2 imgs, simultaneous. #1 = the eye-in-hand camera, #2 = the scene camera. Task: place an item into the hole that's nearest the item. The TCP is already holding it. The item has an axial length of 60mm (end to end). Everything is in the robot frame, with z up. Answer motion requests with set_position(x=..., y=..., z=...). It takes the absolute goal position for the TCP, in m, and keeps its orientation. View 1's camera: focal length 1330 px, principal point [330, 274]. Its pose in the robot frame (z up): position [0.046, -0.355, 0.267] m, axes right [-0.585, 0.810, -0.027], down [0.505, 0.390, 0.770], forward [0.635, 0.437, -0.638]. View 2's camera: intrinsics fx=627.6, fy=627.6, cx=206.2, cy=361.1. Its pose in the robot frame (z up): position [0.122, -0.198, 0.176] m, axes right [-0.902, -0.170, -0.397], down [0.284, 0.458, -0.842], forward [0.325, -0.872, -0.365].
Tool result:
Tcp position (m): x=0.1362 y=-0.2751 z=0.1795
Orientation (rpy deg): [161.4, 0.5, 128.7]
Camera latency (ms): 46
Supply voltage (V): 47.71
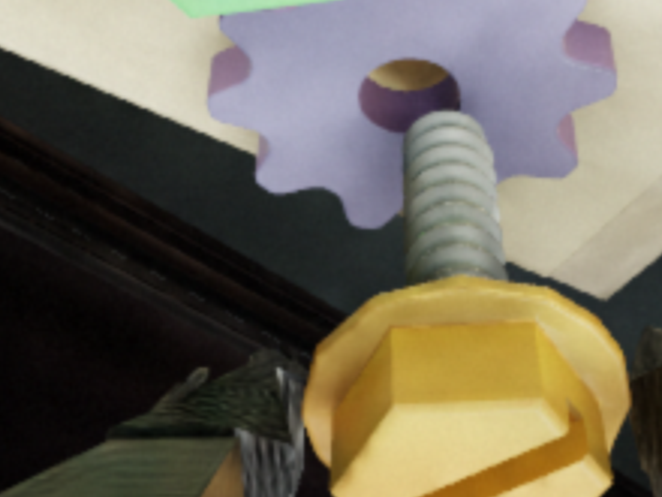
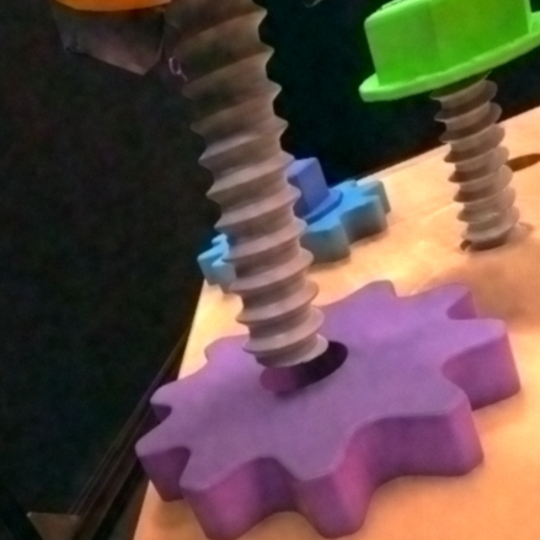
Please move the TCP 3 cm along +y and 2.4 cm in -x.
set_position(x=0.1122, y=-0.2451, z=0.1795)
